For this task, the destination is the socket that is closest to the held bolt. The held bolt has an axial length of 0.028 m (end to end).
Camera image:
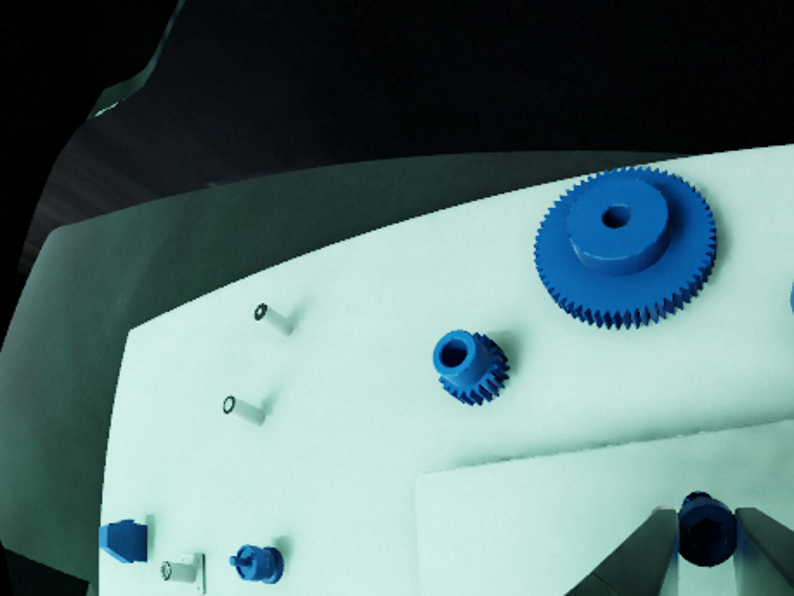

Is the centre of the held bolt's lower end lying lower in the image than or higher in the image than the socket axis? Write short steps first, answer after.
Leading end at [698, 507], socket at [665, 521]
Gap along the axis ≈ 14.6 mm
Pushed straight in, it lands at [700, 513]
Its miss has a component of 7.0 px up in the image
Scale that way ≈ 3.71 px/mm
Offset = 7.0 / 3.71 = 1.9 mm
Answer: Higher
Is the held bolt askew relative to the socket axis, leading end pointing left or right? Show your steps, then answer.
Leading end at [698, 507]
20 mm back along its center line: [704, 526]
If it were straight, that would be at [693, 495]
The difference has a component of 10.1 px right
At about 4.86 px/mm, that's 10.1 / 4.86 = 2.1 mm
Its tail end leans asin(2.1 / 20) = 6° that way, so its leading end points left
Answer: Left
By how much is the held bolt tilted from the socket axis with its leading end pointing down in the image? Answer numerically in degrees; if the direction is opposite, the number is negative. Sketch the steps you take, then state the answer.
Leading end at [698, 507]
20 mm back along its center line: [704, 526]
If it were straight, that would be at [693, 495]
The difference has a component of 30.7 px down in the image
At about 4.81 px/mm, that's 30.7 / 4.81 = 6.4 mm
Its tail end leans asin(6.4 / 20) = 19° that way, so its leading end points up in the image
Answer: -19
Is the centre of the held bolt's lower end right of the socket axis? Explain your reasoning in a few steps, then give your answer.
Leading end at [698, 507], socket at [665, 521]
Gap along the axis ≈ 14.6 mm
Pushed straight in, it lands at [700, 513]
Its miss has a component of 35.8 px right
Scale that way ≈ 3.74 px/mm
Offset = 35.8 / 3.74 = 9.6 mm
Answer: Yes
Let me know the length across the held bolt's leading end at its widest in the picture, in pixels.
34 px
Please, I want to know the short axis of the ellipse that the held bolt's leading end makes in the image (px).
32 px
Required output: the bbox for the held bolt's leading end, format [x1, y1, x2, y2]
[681, 490, 715, 523]
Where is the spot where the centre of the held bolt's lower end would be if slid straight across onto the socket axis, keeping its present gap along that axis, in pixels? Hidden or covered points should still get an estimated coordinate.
[658, 515]
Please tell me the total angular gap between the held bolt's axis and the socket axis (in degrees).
20°
